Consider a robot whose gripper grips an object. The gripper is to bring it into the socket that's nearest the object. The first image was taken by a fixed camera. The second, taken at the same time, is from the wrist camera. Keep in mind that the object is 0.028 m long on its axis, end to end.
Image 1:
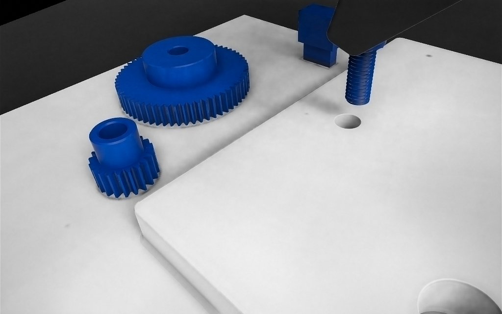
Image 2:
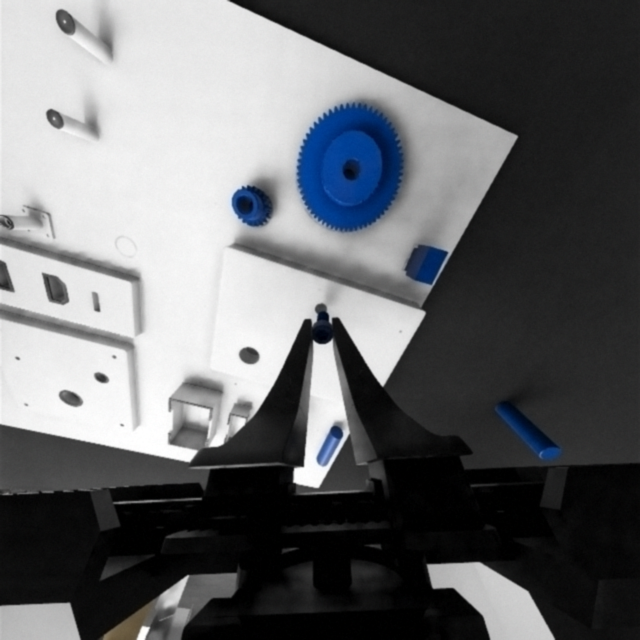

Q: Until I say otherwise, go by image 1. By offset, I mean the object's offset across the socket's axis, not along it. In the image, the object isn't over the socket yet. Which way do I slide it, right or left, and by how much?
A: Left, 2.3 mm
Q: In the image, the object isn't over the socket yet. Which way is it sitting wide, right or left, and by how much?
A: Right, 2.3 mm
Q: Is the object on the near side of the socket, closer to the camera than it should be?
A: No
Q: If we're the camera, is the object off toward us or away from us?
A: away from us
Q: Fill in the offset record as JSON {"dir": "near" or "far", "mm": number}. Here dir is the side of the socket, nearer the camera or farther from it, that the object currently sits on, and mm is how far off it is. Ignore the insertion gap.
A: {"dir": "far", "mm": 1.1}
